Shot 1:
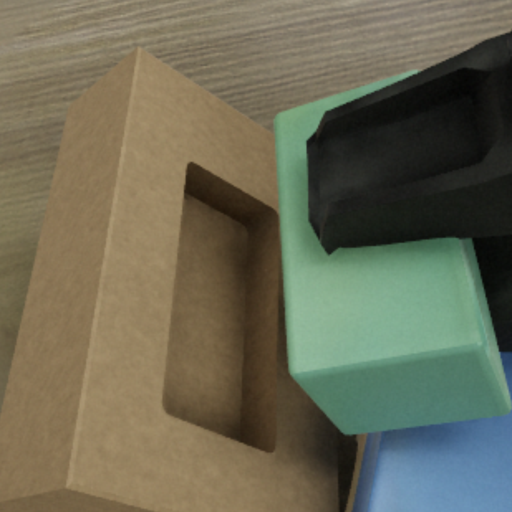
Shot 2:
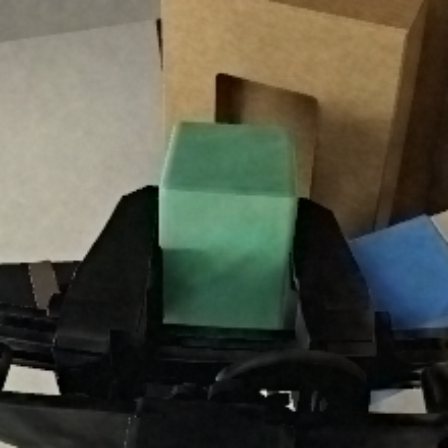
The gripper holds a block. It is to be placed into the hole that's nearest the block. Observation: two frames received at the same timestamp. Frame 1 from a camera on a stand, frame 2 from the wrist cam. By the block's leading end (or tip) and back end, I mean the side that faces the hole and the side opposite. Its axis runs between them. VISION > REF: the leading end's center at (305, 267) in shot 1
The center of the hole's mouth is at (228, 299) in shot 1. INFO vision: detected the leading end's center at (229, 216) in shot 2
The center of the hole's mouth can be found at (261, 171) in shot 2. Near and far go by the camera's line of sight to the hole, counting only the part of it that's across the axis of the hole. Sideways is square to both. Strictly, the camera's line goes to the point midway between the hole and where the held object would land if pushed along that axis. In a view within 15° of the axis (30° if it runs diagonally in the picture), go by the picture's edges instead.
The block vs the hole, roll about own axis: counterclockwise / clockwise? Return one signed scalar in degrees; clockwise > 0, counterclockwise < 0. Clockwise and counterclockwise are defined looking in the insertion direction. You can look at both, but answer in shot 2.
0

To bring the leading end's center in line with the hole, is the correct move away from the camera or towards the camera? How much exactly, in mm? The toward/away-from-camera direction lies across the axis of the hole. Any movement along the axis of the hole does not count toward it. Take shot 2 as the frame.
away, 0.1 mm

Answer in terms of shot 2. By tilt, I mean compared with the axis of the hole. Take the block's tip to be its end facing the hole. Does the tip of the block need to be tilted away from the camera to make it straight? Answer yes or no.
no

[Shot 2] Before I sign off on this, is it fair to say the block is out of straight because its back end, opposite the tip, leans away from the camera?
No

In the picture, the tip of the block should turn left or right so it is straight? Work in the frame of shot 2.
right
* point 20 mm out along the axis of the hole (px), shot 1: (298, 269)
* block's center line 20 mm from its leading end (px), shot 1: (408, 243)
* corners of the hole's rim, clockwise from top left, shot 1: (186, 158), (279, 212), (275, 454), (160, 415)
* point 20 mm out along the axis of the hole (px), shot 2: (231, 212)
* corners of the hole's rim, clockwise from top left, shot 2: (215, 71), (320, 97), (302, 258), (212, 229)
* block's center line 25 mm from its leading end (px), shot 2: (224, 279)
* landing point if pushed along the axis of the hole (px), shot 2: (261, 171)
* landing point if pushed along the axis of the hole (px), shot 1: (229, 298)
